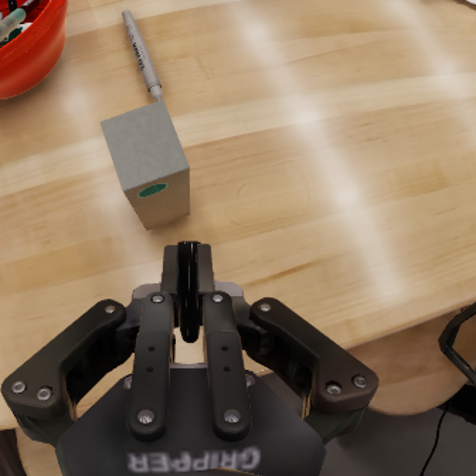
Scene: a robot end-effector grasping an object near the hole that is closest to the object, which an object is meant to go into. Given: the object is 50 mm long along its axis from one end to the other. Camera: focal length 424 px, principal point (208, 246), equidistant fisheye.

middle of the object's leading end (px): (188, 242)
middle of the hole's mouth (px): (152, 190)
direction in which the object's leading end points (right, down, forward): [-0.02, -0.99, 0.10]
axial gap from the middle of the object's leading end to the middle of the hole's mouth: 31.5 mm
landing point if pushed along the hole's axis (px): (167, 185)
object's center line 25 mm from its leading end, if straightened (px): (206, 289)
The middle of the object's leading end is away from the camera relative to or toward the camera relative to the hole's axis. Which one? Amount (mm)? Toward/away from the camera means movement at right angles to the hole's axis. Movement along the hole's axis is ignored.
Unclear from this view: probably between 7.0 mm toward and 4.0 mm away. I'd look again from closer, or from another side.
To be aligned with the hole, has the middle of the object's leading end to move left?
yes
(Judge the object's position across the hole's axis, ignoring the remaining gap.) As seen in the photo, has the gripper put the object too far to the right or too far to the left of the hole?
It has put it too far to the right.
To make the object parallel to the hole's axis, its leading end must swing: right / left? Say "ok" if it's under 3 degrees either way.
left
